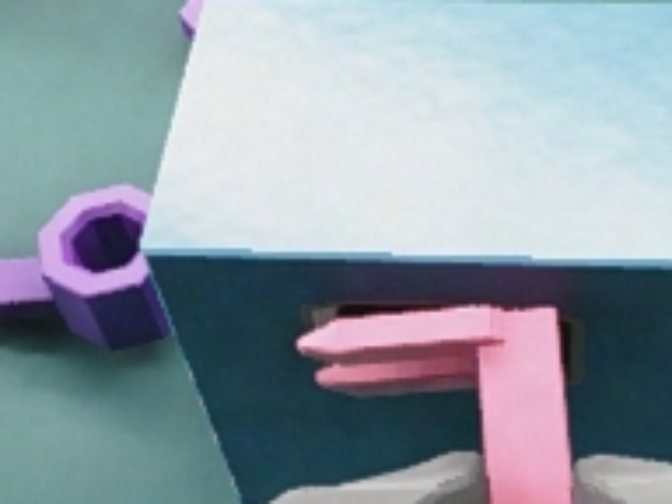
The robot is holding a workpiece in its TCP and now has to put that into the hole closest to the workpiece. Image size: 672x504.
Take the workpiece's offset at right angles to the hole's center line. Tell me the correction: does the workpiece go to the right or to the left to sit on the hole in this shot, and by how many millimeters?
To the right, 1.4 millimeters
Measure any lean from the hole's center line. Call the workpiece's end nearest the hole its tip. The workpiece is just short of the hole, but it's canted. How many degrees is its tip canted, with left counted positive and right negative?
+8°
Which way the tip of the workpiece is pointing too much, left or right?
It points too much to the left.
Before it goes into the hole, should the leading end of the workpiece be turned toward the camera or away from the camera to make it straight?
away
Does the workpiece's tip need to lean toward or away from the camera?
It needs to lean away from the camera.
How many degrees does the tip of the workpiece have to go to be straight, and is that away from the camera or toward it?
12°, away from the camera
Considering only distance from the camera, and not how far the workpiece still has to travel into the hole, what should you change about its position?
Move it farther from the camera
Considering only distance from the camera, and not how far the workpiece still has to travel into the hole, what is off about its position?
It is too close to the camera
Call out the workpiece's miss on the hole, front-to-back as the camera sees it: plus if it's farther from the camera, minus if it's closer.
-8.4 mm
